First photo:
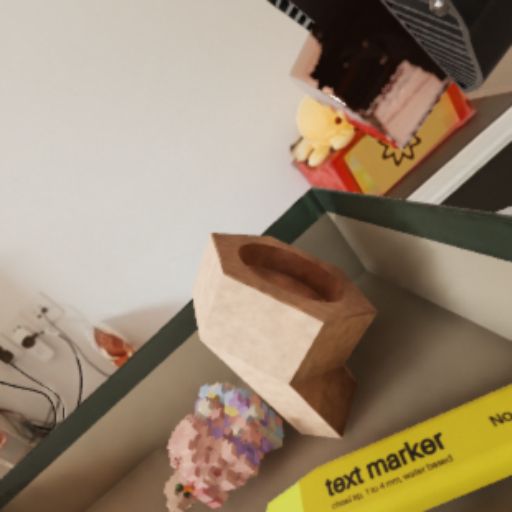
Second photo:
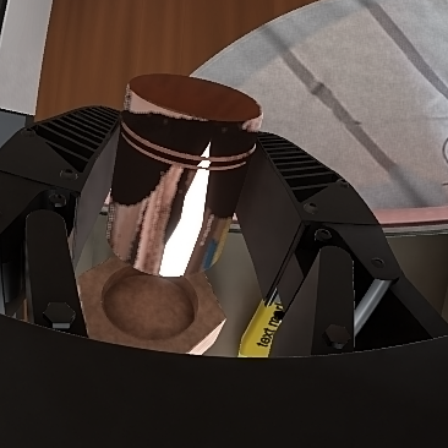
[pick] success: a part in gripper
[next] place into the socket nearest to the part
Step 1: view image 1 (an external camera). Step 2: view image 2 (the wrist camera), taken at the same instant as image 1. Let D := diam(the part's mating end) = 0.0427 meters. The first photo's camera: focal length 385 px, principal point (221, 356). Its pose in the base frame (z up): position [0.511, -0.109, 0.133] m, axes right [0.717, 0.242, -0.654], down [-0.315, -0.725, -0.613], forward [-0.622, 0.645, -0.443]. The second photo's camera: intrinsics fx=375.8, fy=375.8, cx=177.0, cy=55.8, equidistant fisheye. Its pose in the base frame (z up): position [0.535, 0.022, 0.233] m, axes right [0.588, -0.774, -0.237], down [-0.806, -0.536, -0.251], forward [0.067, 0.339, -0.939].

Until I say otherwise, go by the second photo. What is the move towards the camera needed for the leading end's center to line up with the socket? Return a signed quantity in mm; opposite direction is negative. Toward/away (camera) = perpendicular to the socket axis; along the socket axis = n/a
-7.1

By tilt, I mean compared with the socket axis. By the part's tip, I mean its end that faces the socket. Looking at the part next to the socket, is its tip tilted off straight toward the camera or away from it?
Its tip is tilted off toward the camera.

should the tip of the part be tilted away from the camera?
yes

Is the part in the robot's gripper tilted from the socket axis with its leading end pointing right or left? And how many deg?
2° left

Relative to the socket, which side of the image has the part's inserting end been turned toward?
Left
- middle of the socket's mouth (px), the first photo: (292, 270)
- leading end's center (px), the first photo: (345, 115)
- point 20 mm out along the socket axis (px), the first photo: (315, 222)
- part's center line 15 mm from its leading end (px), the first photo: (377, 61)
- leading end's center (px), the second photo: (163, 238)
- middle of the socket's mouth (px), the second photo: (150, 299)
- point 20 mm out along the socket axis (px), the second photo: (154, 275)
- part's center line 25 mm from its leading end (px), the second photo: (176, 182)
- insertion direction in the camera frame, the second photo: [-0.15, 0.93, 0.33]
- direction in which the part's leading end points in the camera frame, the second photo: [-0.19, 0.96, 0.19]
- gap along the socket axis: 53.2 mm
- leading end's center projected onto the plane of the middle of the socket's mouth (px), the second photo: (148, 311)
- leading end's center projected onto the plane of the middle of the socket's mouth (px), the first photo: (277, 267)
